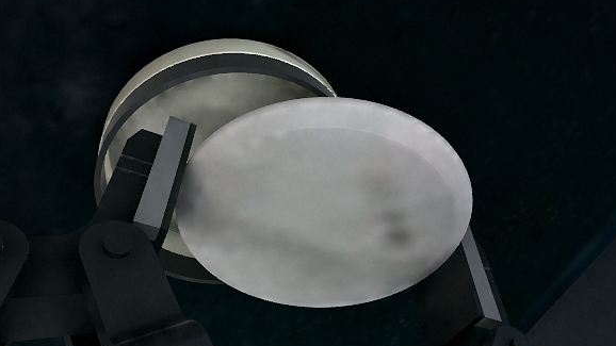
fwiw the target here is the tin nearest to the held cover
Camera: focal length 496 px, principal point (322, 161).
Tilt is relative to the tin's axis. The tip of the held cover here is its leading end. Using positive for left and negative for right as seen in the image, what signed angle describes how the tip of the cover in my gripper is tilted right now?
-13°
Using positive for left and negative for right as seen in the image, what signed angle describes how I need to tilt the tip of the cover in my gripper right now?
13°
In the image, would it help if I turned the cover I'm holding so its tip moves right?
No
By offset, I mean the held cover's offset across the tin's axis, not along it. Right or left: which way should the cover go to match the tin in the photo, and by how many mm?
Left, 20 mm
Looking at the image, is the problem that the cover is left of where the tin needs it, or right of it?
It's right of it.
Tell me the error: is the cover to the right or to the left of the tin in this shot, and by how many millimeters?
To the right, 20 millimeters
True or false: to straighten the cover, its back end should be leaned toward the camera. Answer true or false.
true
